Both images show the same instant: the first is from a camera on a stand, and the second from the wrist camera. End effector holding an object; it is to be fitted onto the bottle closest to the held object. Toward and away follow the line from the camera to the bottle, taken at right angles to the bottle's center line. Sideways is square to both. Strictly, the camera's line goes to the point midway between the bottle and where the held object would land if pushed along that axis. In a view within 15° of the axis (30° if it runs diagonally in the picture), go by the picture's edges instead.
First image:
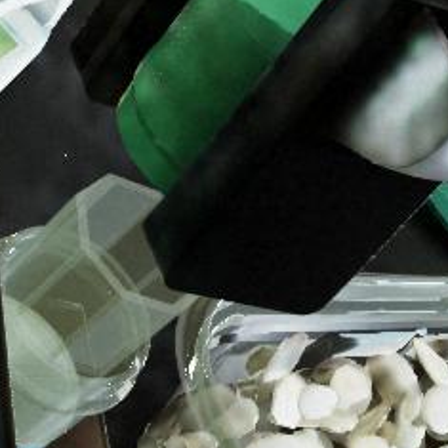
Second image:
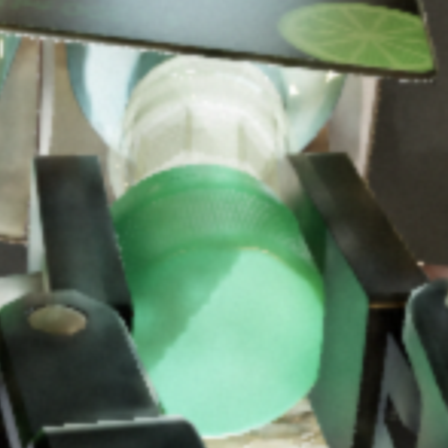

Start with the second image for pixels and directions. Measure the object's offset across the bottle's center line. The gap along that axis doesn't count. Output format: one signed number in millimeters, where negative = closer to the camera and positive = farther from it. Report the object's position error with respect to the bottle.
-3.2
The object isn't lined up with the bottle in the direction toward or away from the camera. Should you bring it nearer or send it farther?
Farther
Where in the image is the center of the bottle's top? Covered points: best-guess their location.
(201, 222)
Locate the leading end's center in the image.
(194, 260)
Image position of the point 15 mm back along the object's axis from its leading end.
(213, 322)
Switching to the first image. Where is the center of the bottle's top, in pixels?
(142, 242)
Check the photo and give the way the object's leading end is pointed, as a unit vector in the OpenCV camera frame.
[-0.50, 0.64, 0.59]
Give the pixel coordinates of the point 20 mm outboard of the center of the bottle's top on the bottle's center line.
(246, 148)
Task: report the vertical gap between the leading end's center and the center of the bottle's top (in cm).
1.70 cm
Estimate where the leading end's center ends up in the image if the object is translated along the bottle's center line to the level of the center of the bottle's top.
(122, 243)
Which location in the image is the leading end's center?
(209, 162)
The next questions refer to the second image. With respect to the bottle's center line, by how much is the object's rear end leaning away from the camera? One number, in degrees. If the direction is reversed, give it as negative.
-1
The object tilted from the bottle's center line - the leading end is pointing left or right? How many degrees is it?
left, 9 deg
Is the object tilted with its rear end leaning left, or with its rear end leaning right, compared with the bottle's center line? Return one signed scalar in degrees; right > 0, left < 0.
9
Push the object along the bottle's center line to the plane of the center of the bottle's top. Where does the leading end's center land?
(197, 199)
